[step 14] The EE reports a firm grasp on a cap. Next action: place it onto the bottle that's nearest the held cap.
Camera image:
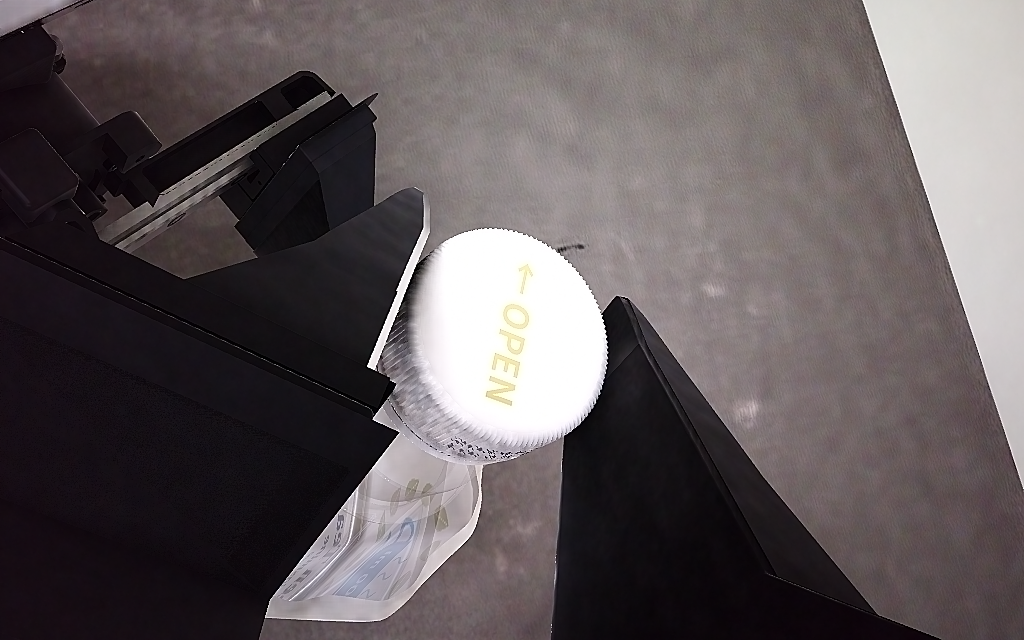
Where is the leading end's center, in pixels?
[466, 362]

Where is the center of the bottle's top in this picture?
[428, 408]

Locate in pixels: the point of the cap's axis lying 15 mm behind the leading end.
[515, 332]

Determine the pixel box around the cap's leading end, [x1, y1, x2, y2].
[367, 264, 557, 465]

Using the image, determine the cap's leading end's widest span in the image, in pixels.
208 px

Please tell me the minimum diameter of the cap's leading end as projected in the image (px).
181 px

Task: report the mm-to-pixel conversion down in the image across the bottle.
6.9

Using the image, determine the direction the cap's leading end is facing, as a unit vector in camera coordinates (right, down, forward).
[-0.46, 0.30, 0.84]

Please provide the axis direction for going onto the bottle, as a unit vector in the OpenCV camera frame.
[-0.49, 0.25, 0.84]

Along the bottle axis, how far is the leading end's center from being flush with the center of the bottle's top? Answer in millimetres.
5.5 mm

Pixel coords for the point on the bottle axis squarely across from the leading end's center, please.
[444, 401]

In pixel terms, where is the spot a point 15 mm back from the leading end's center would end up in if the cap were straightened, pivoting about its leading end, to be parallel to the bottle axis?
[518, 337]

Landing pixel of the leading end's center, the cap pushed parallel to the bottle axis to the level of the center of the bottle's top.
[450, 369]

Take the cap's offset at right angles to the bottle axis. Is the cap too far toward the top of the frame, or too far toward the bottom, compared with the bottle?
Too far toward the top

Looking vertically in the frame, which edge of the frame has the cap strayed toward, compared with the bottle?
The top edge

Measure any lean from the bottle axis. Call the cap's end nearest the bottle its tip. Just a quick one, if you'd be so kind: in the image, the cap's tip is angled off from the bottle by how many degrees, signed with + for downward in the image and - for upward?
+2.9°

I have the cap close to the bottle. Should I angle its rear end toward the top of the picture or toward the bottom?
Bottom

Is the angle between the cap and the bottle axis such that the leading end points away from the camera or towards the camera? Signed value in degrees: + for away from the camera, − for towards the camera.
0.3

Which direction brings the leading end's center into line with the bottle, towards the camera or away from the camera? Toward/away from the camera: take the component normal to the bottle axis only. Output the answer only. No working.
towards

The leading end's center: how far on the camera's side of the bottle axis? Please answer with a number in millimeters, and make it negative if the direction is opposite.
-6.0
